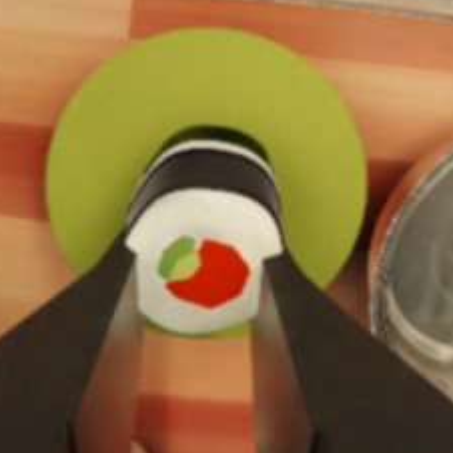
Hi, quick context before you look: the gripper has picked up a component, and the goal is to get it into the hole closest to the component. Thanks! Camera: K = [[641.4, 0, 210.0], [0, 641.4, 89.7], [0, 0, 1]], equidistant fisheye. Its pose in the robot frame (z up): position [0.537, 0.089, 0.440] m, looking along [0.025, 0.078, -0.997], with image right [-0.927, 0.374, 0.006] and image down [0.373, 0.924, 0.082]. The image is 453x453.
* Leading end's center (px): [204, 204]
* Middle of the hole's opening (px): [206, 193]
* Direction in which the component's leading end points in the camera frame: [0.02, -0.26, 0.97]
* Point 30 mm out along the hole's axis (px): [206, 228]
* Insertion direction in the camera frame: [-0.01, -0.08, 1.00]
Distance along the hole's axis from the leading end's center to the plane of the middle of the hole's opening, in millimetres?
Unclear when looking along the axis: roughly 4 to 21 mm. A side view would settle it.
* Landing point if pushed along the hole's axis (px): [204, 192]
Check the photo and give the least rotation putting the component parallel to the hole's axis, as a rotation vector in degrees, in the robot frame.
[9, -5, 0]
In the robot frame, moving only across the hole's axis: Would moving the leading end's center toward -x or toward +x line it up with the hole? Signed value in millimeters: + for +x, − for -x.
0
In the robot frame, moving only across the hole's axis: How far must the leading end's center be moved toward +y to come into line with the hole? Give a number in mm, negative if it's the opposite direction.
0
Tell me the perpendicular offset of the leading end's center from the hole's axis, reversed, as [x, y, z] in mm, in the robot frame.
[-0.3, 0.3, 0.0]
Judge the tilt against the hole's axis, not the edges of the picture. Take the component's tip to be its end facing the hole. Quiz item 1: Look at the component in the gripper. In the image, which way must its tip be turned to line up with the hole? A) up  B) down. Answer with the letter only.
B
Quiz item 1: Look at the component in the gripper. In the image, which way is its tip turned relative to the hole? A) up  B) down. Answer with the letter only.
A
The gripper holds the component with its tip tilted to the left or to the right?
The tip is tilted to the right.
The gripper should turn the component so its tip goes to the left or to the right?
So the tip goes to the left.
